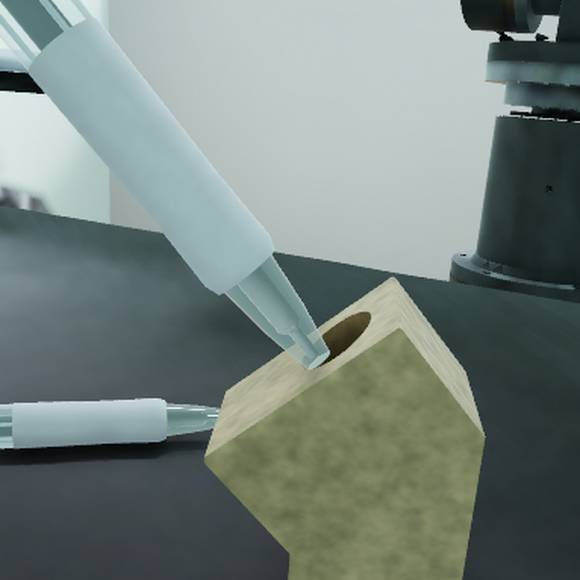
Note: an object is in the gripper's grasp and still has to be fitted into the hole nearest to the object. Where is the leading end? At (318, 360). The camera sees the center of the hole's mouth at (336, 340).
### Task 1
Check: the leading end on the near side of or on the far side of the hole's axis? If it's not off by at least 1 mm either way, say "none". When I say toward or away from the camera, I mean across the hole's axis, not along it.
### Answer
near side

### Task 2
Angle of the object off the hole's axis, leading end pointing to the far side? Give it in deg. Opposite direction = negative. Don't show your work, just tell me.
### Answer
-3.9

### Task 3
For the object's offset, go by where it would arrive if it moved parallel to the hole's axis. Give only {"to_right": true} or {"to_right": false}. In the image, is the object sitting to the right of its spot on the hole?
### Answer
{"to_right": false}

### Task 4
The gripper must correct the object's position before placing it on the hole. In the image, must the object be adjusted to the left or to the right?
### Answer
To the right

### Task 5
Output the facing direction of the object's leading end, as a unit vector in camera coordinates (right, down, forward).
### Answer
[0.61, 0.75, 0.25]

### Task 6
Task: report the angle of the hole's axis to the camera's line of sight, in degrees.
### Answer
72.4

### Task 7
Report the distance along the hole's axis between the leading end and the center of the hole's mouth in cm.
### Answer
0.1 cm

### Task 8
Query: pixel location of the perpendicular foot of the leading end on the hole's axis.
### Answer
(332, 335)

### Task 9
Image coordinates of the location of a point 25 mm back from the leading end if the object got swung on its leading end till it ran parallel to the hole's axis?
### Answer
(210, 229)

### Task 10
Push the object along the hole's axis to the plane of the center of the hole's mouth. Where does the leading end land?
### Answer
(322, 365)
